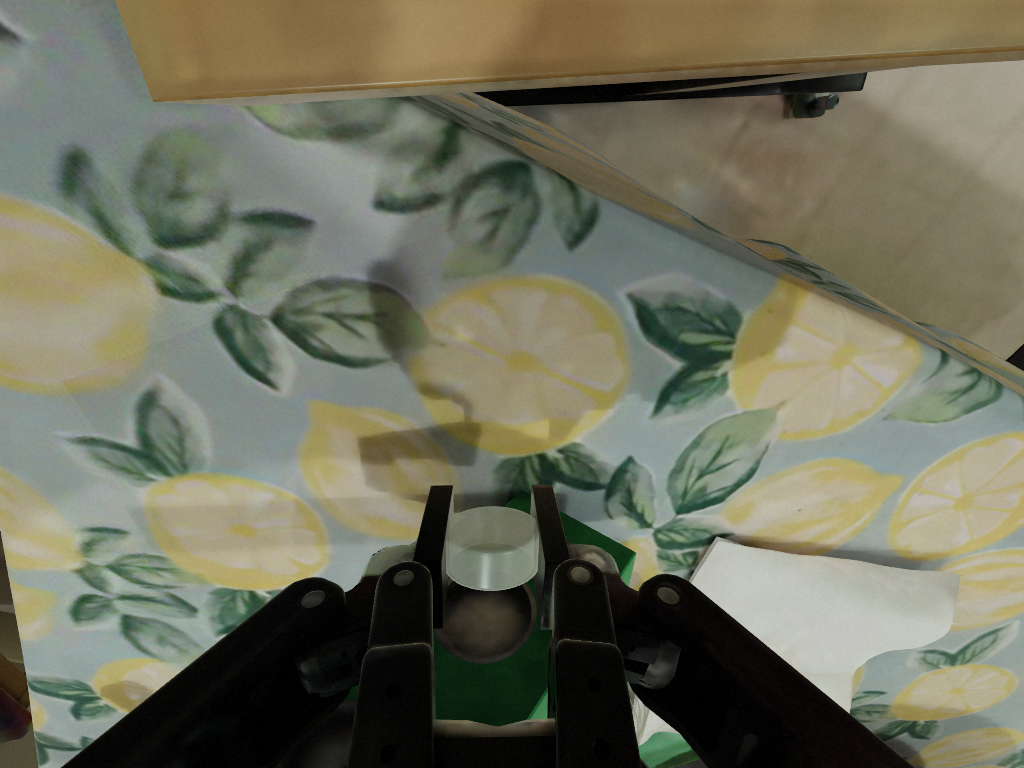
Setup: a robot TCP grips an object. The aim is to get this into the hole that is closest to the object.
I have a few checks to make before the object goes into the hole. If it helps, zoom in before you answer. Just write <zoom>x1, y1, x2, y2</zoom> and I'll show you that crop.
<zoom>310, 488, 590, 768</zoom>
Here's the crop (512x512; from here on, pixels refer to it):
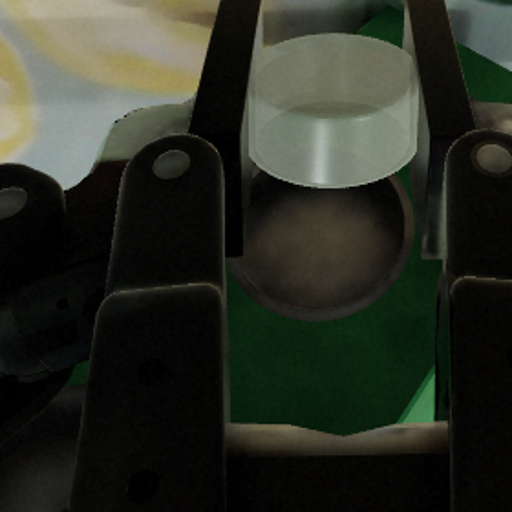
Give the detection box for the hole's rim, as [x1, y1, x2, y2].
[231, 147, 404, 310]
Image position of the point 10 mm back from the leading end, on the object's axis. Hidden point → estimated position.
(333, 79)
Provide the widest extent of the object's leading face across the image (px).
177 px
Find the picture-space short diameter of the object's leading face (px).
96 px
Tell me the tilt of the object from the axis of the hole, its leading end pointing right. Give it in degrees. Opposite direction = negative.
-1
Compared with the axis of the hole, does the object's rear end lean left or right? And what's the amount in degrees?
right, 1°
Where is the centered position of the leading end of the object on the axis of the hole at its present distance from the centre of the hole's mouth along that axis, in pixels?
(316, 118)
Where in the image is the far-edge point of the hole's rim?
(318, 147)
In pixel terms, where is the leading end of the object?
(332, 139)
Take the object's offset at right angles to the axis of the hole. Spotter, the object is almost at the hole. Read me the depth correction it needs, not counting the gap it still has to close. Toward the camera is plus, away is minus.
-4.1 mm
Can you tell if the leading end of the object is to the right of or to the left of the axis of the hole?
right
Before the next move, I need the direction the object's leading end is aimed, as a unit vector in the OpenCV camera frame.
[-0.01, 0.99, 0.14]
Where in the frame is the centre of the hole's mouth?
(318, 221)
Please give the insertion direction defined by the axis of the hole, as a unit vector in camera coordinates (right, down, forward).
[-0.02, 0.86, 0.50]
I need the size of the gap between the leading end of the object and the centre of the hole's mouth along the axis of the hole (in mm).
27.6 mm
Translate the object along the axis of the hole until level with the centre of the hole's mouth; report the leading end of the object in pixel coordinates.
(333, 243)
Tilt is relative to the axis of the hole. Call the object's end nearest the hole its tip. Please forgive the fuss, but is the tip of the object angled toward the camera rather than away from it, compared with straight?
Yes
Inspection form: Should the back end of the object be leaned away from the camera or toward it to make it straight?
The back end should be leaned 22° toward the camera.
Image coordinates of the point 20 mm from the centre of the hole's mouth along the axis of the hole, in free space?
(317, 148)
